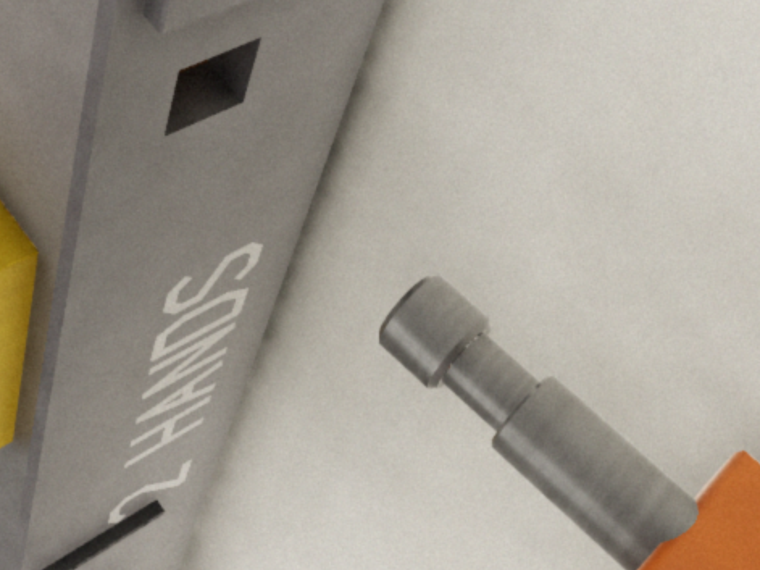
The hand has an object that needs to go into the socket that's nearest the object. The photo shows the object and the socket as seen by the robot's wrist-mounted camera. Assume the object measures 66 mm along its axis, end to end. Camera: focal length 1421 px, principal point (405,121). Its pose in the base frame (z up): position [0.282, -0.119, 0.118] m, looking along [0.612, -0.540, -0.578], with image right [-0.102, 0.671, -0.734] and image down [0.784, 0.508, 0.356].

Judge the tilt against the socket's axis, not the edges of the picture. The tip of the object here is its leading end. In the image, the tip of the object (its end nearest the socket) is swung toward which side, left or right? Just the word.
left
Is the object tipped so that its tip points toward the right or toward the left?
Its tip points toward the left.
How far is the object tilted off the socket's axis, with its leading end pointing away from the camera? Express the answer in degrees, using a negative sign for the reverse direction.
-4
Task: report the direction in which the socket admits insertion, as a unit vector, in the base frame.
[-0.24, -0.97, 0.01]
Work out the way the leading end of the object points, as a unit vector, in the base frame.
[-0.24, -0.96, 0.15]
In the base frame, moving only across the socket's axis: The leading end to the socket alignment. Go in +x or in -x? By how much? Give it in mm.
+x, 0.4 mm
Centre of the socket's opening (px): (212,86)
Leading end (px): (406,305)
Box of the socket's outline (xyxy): [163, 36, 261, 137]
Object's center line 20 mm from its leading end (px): (582,464)
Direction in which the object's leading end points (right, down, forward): [-0.73, -0.62, 0.29]
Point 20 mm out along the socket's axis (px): (343,237)
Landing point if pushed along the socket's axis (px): (212,84)
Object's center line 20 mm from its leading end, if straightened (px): (562,483)
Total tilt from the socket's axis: 8°
